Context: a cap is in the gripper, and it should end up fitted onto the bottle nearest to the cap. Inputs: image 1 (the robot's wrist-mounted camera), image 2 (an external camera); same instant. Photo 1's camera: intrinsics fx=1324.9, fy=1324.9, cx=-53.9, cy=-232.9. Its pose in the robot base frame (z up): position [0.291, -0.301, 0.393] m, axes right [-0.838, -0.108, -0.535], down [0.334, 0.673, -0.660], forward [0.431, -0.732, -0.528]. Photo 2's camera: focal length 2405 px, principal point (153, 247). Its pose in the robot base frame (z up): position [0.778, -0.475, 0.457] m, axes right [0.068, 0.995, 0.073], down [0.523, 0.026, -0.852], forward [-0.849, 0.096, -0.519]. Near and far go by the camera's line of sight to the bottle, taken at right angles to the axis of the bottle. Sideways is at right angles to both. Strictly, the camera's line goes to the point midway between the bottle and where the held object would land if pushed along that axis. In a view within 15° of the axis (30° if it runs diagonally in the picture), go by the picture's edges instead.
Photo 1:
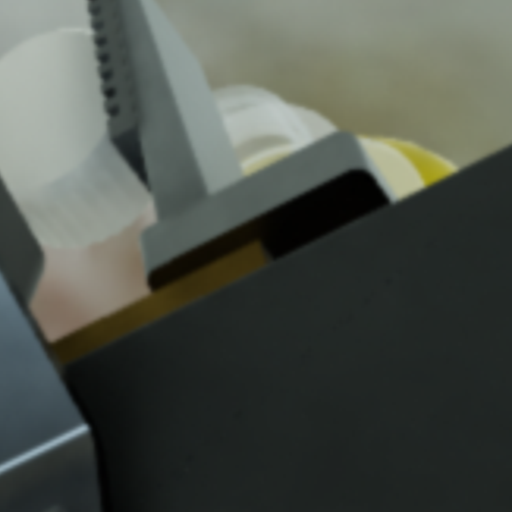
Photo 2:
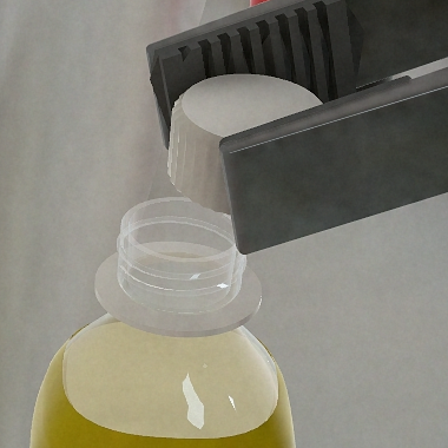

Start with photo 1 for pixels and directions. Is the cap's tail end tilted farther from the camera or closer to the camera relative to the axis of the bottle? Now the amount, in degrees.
Farther, 1°
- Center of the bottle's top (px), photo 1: (226, 152)
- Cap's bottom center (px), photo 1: (88, 159)
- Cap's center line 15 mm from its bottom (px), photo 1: (40, 107)
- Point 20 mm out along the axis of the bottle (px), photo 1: (172, 88)
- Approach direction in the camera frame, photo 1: [0.53, 0.66, 0.53]
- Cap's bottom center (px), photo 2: (246, 177)
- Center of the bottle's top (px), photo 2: (183, 228)
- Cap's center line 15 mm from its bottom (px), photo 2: (253, 108)
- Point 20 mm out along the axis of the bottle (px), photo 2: (191, 141)
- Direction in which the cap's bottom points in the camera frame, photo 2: [-0.06, 0.85, 0.52]
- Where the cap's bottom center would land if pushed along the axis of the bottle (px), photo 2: (236, 268)
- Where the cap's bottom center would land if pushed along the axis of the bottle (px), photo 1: (147, 221)
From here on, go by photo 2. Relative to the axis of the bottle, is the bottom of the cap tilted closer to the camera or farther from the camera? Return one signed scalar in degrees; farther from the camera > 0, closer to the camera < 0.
0
